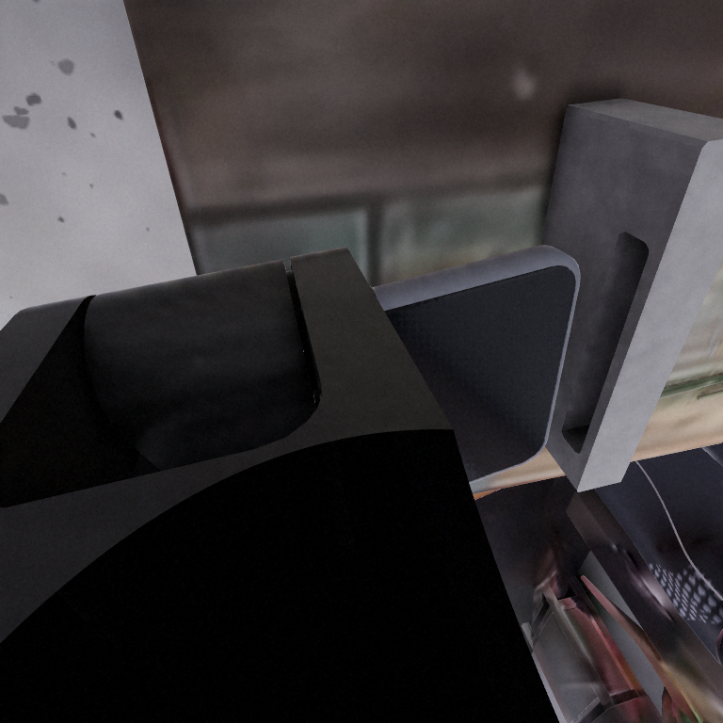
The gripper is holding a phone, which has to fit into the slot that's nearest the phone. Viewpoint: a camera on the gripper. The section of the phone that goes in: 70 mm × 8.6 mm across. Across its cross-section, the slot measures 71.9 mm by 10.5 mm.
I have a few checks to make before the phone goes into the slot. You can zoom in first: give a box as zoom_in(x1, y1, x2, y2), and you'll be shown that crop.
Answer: zoom_in(313, 160, 723, 570)
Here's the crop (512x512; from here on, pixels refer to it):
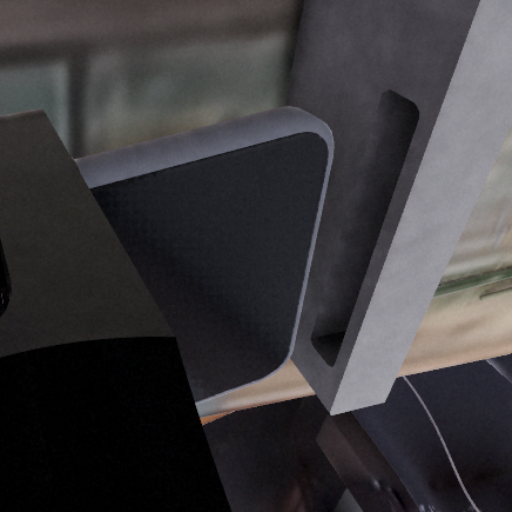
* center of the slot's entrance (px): [354, 248]

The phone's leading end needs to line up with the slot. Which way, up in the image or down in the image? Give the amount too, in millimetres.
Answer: 1 mm down
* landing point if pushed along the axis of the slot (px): [357, 242]
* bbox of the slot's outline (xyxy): [309, 86, 423, 371]

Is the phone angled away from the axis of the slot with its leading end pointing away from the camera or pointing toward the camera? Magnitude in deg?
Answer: 4° away

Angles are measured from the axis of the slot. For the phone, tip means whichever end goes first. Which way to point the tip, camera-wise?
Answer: Toward the camera.
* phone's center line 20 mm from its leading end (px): [221, 279]

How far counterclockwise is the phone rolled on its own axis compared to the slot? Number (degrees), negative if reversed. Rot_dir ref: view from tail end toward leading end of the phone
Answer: 1

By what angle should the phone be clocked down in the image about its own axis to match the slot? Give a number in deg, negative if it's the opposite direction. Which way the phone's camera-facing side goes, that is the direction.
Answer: 1
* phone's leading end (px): [302, 254]
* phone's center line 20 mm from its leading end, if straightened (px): [217, 271]
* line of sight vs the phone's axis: 57°
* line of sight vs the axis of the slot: 56°
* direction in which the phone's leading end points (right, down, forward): [0.94, -0.27, 0.19]

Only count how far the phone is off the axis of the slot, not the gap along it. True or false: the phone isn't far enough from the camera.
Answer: True

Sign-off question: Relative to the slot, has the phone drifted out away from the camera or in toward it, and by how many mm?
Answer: In toward the camera, 2 mm

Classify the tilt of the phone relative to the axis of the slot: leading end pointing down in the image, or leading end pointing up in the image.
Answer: up

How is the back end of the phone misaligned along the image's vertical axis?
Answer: Tilted down
